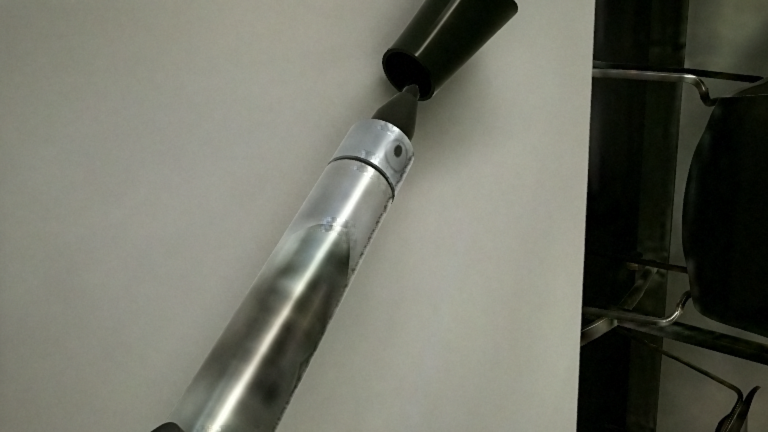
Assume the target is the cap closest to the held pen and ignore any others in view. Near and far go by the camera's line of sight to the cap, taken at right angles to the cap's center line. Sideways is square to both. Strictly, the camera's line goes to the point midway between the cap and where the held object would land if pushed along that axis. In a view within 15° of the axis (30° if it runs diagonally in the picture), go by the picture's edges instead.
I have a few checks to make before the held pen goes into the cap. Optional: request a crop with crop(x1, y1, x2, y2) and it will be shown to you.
crop(320, 0, 490, 170)
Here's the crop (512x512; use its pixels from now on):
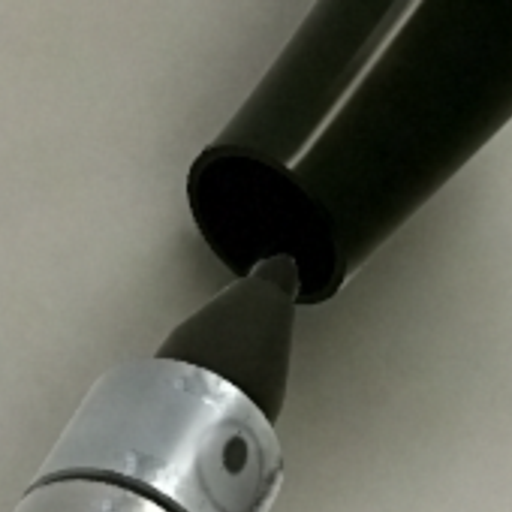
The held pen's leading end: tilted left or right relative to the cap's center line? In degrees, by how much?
8 degrees left
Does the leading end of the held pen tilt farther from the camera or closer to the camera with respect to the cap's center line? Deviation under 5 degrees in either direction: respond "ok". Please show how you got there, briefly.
If it were straight, the held pen would be seen about 55° from end-on
It's seen about 40° from end-on
Its back end leans 55 - 40 = 15° closer to the camera, so its leading end points farther from the camera
Answer: farther
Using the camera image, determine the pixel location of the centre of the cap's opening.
(265, 227)
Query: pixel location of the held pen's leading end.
(287, 259)
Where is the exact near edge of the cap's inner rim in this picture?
(300, 188)
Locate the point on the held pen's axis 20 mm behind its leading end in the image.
(200, 412)
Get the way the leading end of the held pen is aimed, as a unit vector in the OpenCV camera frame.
[0.35, -0.69, 0.63]
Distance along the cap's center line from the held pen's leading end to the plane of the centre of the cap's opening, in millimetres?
1.2 mm
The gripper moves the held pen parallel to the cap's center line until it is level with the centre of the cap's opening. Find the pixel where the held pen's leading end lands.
(295, 250)
